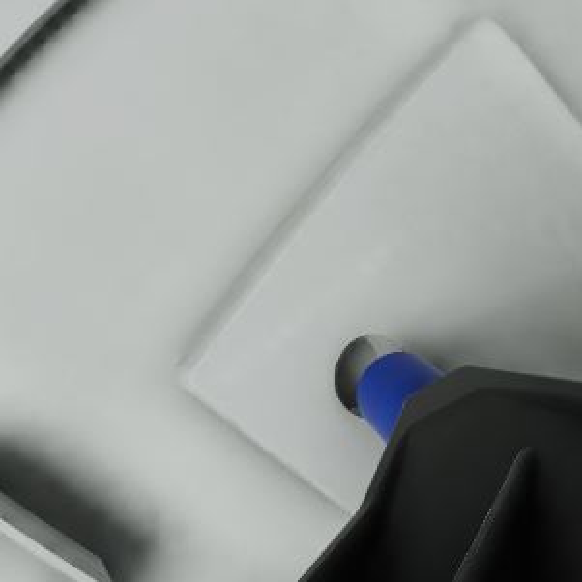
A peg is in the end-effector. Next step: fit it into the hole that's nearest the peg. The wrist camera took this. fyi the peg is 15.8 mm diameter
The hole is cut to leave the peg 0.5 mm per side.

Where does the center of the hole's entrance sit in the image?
[373, 376]

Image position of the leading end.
[396, 391]

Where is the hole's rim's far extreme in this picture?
[409, 383]

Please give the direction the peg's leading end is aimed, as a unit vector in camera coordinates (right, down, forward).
[-0.35, -0.31, 0.88]

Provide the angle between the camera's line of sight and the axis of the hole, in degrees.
28 degrees

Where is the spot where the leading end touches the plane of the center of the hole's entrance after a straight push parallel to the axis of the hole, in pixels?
[366, 385]

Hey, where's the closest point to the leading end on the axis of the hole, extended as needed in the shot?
[403, 382]

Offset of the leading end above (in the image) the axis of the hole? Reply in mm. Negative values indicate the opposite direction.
-2.1

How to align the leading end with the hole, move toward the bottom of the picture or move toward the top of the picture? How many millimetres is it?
up, 2.1 mm

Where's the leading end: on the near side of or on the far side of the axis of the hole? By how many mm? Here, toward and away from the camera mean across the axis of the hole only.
near side, 1.1 mm

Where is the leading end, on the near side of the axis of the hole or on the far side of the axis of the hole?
near side

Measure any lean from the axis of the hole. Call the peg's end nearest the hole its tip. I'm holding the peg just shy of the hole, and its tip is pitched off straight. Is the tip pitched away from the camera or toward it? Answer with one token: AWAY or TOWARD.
AWAY

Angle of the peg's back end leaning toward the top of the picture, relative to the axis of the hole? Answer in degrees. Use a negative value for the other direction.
-12

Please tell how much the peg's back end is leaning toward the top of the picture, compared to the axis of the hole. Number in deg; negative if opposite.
-12
